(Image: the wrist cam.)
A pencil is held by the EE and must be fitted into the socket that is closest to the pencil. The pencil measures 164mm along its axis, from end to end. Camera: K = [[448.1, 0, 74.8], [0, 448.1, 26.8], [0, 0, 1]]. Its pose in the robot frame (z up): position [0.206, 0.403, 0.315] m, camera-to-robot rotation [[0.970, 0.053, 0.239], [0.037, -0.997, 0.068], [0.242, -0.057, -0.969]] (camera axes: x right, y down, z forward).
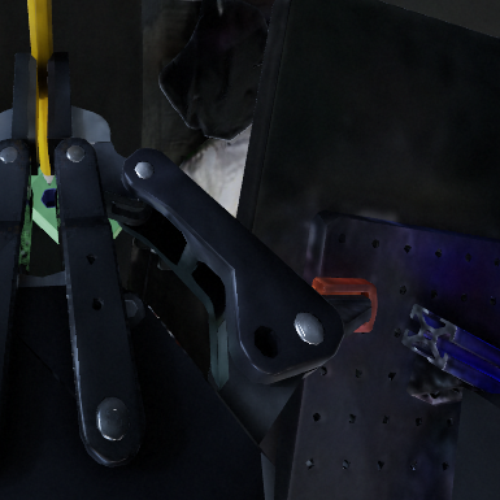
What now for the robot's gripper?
Swing the pencil's tail end 13.8 degrees toward the bottom of the picture, pivoting on its leading end. Then slide it straight in.
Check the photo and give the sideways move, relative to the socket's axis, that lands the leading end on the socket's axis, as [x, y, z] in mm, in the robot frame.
[0.0, 0.0, 0.0]
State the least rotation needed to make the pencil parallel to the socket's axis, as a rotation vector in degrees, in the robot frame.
[13, 1, 3]
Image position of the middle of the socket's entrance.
[51, 198]
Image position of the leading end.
[49, 184]
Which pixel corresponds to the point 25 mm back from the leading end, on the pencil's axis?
[48, 155]
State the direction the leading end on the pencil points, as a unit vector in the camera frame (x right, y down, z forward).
[-0.01, 0.75, 0.66]
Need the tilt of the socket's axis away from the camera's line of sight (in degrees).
14.5
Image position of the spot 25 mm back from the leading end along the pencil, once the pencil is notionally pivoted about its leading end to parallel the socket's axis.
[47, 168]
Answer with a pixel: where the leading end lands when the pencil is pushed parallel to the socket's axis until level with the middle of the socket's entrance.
[51, 197]
